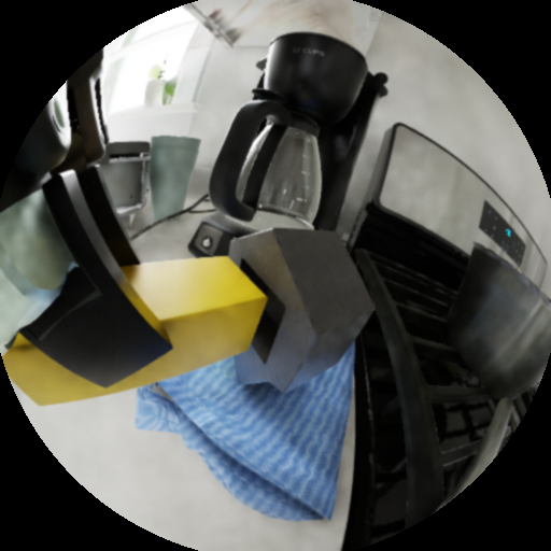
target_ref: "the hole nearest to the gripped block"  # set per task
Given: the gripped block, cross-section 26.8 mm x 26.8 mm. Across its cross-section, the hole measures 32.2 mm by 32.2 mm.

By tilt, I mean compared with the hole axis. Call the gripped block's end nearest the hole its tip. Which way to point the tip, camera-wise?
Toward the camera.

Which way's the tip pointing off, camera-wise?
Away from the camera.

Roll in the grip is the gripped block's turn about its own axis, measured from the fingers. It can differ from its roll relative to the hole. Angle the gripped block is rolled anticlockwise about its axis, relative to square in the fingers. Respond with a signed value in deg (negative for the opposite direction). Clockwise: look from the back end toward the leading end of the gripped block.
-2
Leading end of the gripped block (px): (237, 303)
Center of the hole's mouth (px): (252, 311)
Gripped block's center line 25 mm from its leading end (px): (174, 317)
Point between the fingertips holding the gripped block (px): (122, 317)
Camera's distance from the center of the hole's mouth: 7.9 cm
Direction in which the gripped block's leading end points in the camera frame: [0.72, -0.11, 0.69]
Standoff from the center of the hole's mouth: 6 mm
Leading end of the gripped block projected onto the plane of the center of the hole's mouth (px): (251, 300)
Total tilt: 9 degrees
